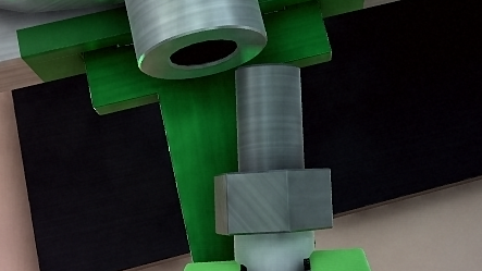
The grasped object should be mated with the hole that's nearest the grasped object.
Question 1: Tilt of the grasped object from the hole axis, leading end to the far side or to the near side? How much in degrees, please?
10° to the near side

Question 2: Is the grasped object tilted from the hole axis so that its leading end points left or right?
right

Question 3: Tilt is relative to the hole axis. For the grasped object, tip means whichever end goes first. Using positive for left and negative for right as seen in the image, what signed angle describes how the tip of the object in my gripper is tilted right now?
-11°

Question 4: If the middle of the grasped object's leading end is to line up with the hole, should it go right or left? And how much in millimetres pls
9.0 mm left

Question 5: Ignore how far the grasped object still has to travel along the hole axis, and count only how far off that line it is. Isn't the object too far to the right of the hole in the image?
Yes
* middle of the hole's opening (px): [204, 54]
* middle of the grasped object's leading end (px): [267, 67]
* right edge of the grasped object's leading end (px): [299, 66]
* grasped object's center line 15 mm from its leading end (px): [271, 164]
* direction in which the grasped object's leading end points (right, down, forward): [-0.05, -0.99, 0.13]
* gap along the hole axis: 4.3 mm
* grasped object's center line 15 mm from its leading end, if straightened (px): [290, 159]
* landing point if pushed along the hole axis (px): [261, 42]
